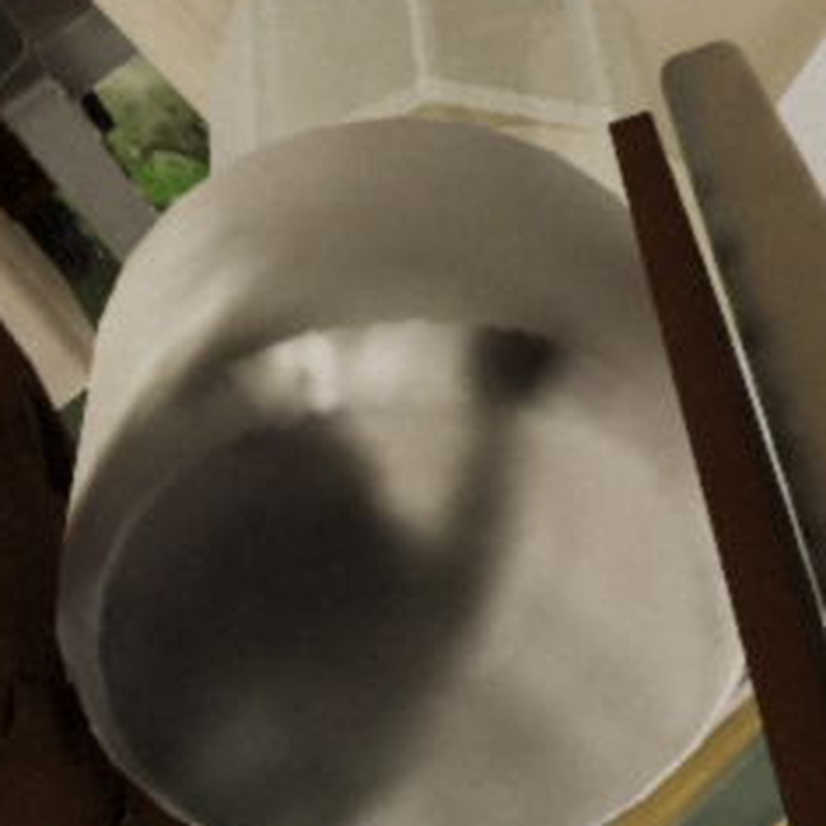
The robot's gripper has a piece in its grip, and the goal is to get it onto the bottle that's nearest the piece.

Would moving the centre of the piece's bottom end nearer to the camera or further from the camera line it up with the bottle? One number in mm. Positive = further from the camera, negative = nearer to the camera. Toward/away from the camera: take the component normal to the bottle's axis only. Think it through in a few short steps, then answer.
Leading end at (396, 384), bottle at (450, 262)
Gap along the axis ≈ 5.6 mm
Pushed straight on, it lands at (389, 303)
Its miss has a component of 34.0 px further from the camera
Scale that way ≈ 13.52 px/mm
Offset = 34.0 / 13.52 = 2.5 mm
So: -2.5
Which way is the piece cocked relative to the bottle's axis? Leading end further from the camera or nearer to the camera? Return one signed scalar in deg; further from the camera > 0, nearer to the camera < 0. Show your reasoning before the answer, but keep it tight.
If it were straight, the piece would be seen about 49° from end-on
It's seen about 33° from end-on
Its rear end leans 49 - 33 = 16° nearer to the camera, so its leading end points further from the camera
So: 16
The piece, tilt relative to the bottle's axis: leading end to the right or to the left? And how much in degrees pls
1 degree right
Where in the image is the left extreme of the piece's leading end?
(96, 416)
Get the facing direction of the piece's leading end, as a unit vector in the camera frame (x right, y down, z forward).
[-0.07, -0.45, 0.89]
